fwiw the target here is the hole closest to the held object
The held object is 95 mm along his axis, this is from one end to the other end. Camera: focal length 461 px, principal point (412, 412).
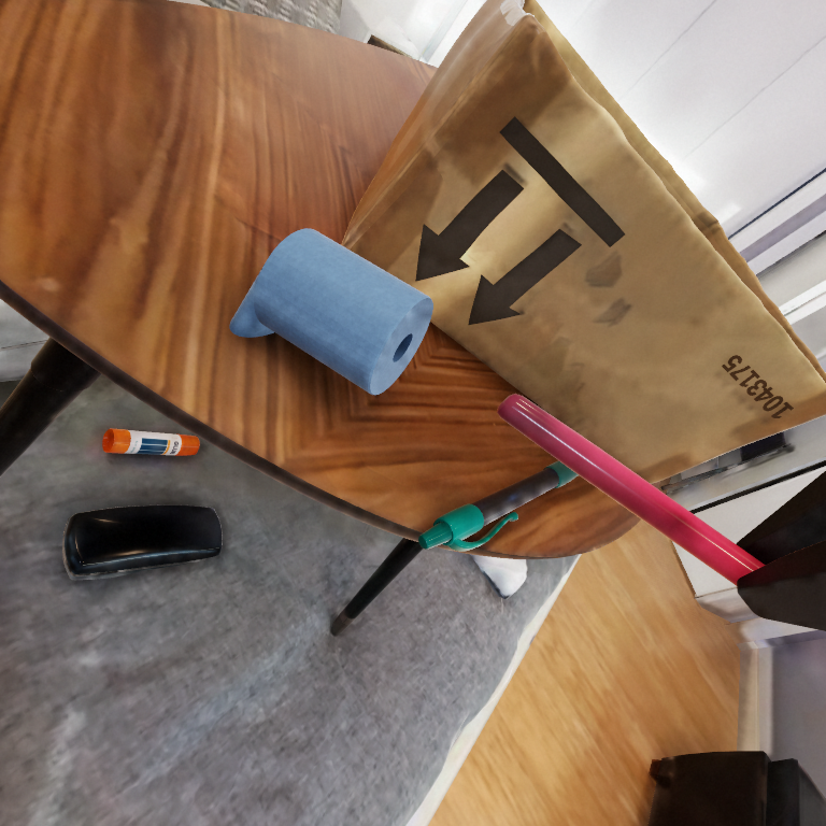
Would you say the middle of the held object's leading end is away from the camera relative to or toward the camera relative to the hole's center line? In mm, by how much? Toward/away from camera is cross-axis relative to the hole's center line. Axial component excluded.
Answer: 1.2 mm toward
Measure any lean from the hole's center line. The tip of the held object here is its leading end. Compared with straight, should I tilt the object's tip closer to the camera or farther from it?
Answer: Farther from the camera.
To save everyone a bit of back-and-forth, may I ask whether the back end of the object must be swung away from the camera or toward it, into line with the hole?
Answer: Toward
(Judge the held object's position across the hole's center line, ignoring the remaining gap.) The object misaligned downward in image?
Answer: No
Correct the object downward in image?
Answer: Yes
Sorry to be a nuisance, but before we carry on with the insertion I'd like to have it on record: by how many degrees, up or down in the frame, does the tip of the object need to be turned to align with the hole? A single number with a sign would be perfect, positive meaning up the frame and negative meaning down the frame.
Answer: -4°
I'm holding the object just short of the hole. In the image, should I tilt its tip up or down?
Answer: Down
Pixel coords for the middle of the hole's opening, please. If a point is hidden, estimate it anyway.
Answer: (402, 348)
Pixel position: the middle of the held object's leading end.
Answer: (501, 401)
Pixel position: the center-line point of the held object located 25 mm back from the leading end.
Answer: (573, 451)
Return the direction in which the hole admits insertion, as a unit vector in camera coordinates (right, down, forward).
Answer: [-0.83, -0.53, 0.18]
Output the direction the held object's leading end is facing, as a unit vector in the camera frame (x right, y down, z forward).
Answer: [-0.80, -0.59, 0.12]
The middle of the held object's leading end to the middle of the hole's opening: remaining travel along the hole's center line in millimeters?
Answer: 34.7 mm
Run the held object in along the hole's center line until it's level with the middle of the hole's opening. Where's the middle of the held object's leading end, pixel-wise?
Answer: (405, 342)
